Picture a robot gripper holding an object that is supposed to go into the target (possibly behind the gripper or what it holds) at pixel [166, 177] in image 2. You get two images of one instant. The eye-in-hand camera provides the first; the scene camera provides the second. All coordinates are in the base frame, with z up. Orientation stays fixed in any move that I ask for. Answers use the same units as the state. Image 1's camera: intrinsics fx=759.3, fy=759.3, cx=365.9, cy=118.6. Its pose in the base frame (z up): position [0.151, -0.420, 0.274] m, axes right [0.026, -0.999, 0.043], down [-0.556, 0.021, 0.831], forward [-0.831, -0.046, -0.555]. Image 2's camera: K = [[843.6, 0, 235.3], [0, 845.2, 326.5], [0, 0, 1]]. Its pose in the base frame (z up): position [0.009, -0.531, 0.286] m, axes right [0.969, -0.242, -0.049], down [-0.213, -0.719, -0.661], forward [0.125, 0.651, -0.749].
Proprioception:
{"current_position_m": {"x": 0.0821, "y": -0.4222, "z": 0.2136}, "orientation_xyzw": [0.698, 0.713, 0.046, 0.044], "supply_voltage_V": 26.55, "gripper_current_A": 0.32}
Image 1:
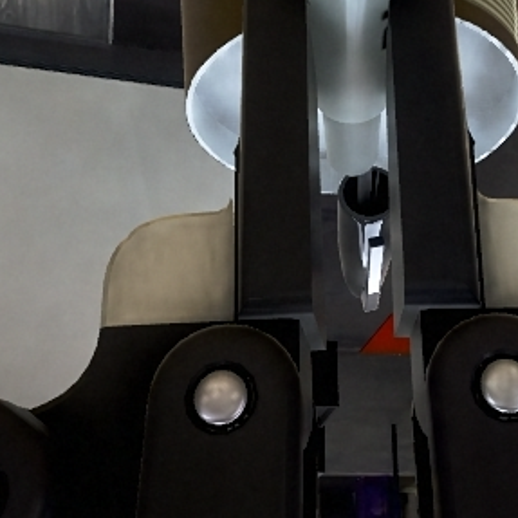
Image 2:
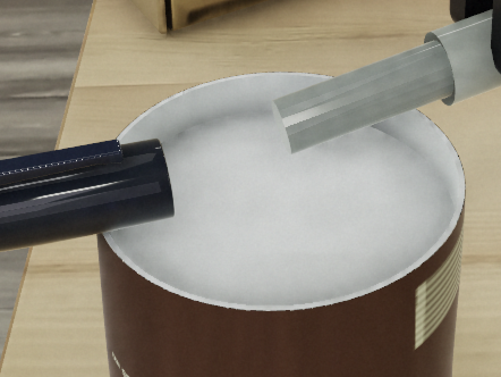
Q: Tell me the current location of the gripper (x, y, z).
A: {"x": 0.0821, "y": -0.4222, "z": 0.2136}
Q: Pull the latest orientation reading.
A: [0.698, 0.713, 0.046, 0.044]
